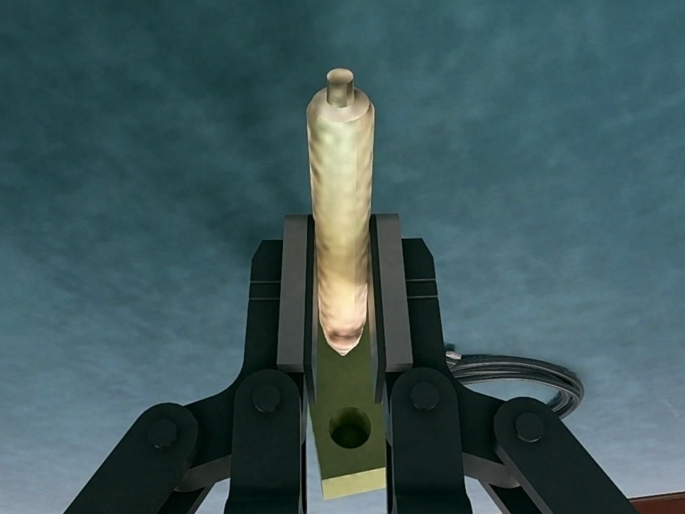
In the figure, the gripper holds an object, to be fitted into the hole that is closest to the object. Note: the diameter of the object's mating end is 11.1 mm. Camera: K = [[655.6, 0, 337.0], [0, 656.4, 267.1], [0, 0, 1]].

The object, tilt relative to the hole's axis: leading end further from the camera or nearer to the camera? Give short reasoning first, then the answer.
If it were straight, the object would be seen about 25° from end-on
It's seen about 30° from end-on
Its rear end leans 30 - 25 = 5° further from the camera, so its leading end points nearer to the camera
Answer: Nearer
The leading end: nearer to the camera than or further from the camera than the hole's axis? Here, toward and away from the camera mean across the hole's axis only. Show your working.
Leading end at (343, 353), hole at (349, 427)
Gap along the axis ≈ 13.7 mm
Pushed straight in, it lands at (342, 371)
Its miss has a component of 55.4 px further from the camera
Scale that way ≈ 3.15 px/mm
Offset = 55.4 / 3.15 = 17.6 mm
Answer: Further
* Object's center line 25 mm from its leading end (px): (342, 305)
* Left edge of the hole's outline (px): (328, 426)
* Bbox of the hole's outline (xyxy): [328, 406, 371, 448]
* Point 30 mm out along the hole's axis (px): (351, 389)
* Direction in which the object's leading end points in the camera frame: [0.01, 0.60, 0.80]
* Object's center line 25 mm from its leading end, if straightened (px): (343, 312)
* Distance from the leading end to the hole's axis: 17.8 mm
